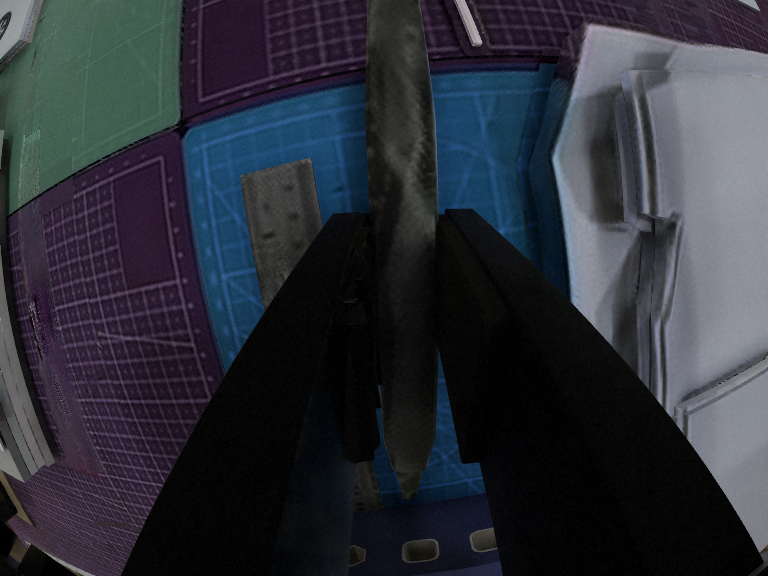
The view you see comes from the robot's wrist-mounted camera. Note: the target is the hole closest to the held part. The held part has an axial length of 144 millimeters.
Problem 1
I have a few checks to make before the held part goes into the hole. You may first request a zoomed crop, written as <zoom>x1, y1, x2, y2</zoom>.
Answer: <zoom>300, 326, 550, 576</zoom>
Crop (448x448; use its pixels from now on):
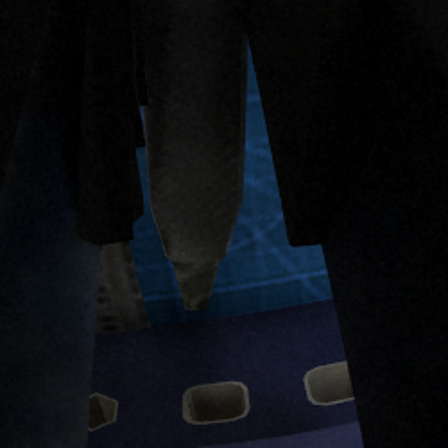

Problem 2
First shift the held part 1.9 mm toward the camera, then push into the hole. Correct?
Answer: Not yet. That move goes the wrong way. Swing the held part's back end 6 degrees left and 9 degrees away from the camera, pivoting on its leading end. Move the held part 1.9 mm away from the camera. Then push it straight in.
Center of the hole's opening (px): (215, 402)
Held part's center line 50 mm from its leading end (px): (192, 74)
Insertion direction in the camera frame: [0.17, 0.97, 0.15]
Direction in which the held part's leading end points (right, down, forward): [0.05, 0.96, 0.29]
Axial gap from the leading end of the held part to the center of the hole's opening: 31.7 mm
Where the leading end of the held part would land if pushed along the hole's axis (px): (216, 409)
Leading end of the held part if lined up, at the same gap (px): (195, 302)
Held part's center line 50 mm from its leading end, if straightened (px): (148, 57)
